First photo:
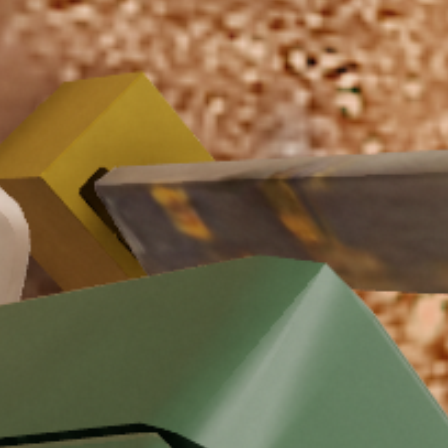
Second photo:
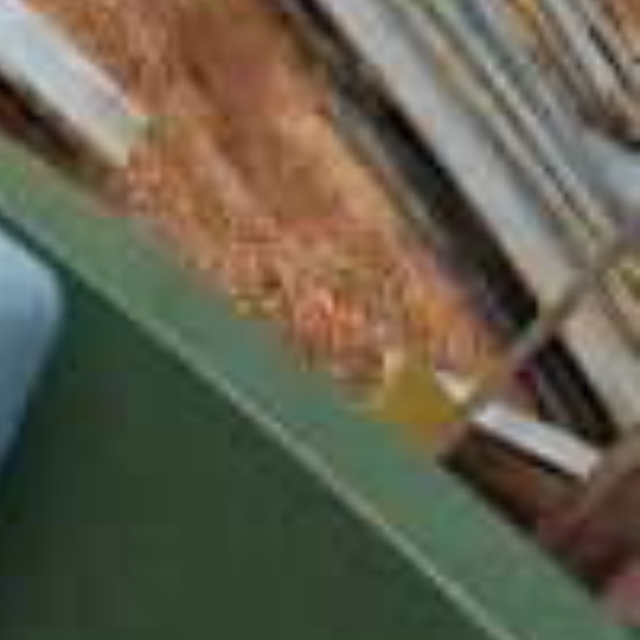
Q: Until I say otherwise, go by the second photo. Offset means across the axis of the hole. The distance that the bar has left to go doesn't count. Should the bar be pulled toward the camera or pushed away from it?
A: pulled

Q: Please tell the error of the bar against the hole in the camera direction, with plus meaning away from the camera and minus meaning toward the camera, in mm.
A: +0.6 mm

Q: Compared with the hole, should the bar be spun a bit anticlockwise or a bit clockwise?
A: anticlockwise

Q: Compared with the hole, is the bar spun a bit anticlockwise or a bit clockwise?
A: clockwise
